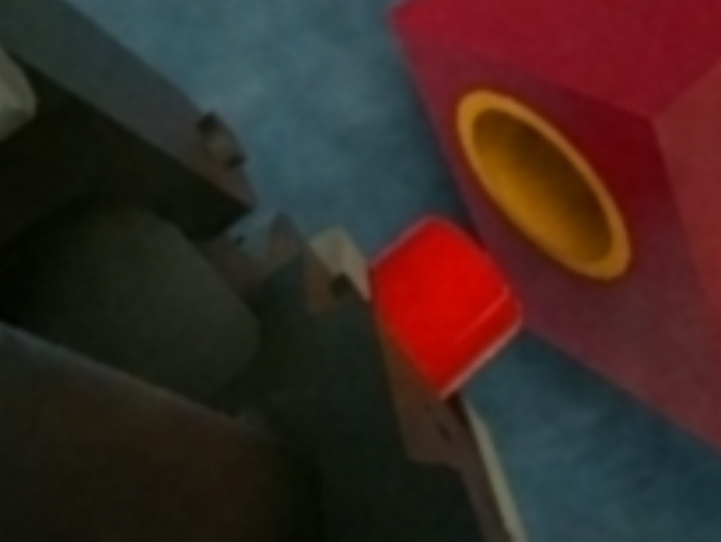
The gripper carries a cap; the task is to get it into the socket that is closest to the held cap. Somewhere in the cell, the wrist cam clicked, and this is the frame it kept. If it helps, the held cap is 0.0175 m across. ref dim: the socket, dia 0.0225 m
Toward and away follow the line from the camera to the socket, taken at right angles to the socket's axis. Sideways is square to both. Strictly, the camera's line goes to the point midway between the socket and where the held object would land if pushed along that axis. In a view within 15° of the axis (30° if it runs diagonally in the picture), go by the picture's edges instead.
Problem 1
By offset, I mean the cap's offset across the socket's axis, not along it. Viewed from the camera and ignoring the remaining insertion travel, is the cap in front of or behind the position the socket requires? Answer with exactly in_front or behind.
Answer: behind

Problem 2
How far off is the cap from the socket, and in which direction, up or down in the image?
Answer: 2.4 mm down

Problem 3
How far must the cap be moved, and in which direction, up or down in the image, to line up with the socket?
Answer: 2.4 mm up

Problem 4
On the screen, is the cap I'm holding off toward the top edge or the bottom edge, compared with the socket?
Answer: bottom
